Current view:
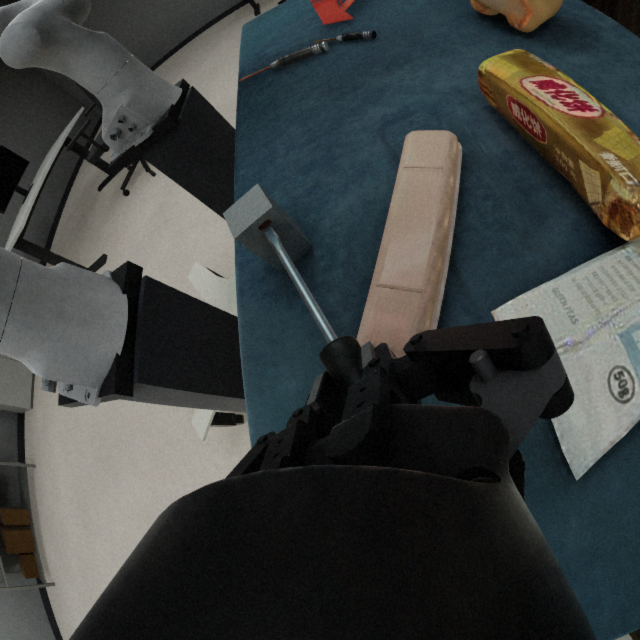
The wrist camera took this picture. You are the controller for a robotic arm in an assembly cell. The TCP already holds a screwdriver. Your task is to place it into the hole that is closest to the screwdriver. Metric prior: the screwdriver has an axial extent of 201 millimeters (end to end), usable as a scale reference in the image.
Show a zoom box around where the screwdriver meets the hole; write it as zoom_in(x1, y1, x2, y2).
zoom_in(220, 190, 320, 290)
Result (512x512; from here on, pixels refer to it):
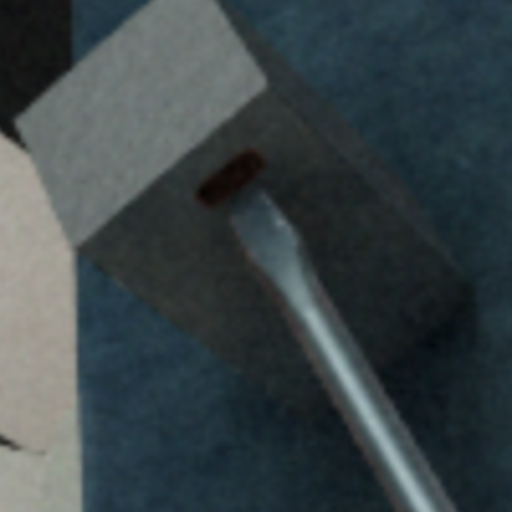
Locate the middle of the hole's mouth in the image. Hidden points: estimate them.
[230, 178]
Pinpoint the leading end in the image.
[244, 201]
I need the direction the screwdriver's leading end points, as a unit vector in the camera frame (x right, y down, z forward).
[-0.45, -0.76, 0.47]
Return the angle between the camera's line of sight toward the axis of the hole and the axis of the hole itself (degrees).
43.0 deg
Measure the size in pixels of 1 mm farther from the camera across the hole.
5.2
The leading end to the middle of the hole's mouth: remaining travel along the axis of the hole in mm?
3 mm
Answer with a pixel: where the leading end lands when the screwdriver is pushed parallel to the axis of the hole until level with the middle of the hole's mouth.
[237, 189]
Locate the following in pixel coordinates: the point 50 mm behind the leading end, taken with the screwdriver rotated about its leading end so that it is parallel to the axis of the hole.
[388, 453]
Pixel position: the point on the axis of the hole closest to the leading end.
[237, 190]
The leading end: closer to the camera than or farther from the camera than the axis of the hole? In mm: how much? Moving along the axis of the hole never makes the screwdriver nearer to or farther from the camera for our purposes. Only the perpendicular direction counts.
Farther, 3 mm
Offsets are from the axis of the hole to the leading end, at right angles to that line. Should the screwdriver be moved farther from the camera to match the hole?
No
